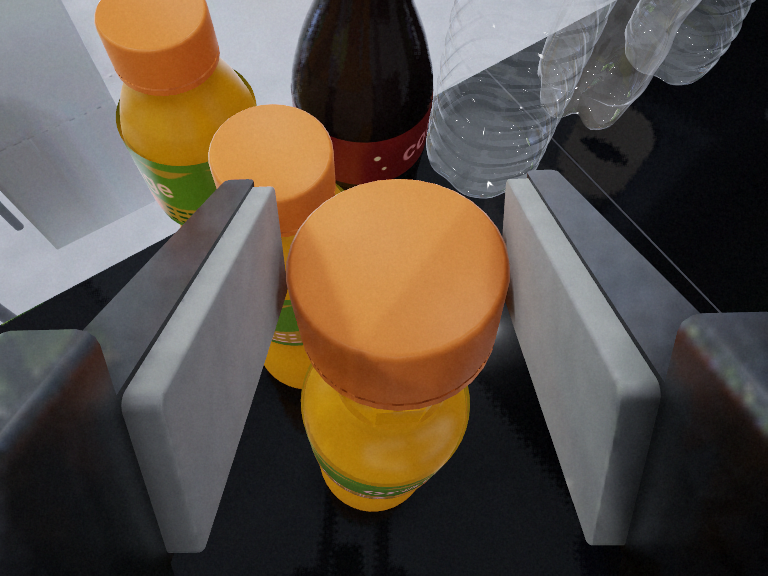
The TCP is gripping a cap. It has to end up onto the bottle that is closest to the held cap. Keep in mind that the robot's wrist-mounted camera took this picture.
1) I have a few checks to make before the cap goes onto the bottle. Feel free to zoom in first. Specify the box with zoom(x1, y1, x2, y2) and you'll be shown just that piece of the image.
zoom(160, 80, 590, 510)
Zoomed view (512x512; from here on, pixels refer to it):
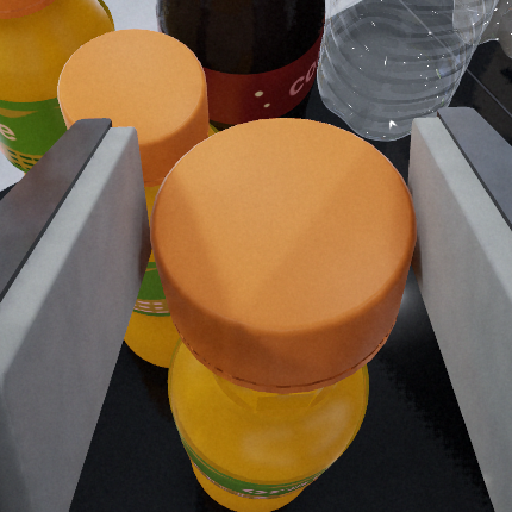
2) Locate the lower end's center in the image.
(283, 284)
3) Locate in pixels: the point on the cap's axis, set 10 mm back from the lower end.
(283, 246)
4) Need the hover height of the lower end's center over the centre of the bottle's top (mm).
35.2
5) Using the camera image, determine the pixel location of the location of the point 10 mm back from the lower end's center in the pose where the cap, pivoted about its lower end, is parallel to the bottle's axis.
(289, 255)
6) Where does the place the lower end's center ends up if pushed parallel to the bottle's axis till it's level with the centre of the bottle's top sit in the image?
(269, 353)
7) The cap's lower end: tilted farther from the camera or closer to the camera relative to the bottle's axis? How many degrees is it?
7° closer
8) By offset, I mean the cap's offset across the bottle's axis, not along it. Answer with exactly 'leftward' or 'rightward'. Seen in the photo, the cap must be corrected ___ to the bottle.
rightward
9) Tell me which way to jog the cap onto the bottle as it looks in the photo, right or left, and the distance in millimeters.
Right, 1.0 millimeters
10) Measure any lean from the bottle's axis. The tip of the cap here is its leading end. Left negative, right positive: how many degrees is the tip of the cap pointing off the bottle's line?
6°
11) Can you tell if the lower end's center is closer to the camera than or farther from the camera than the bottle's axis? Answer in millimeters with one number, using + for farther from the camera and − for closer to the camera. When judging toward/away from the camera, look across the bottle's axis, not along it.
-5.1
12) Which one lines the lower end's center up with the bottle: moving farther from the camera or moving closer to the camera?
farther
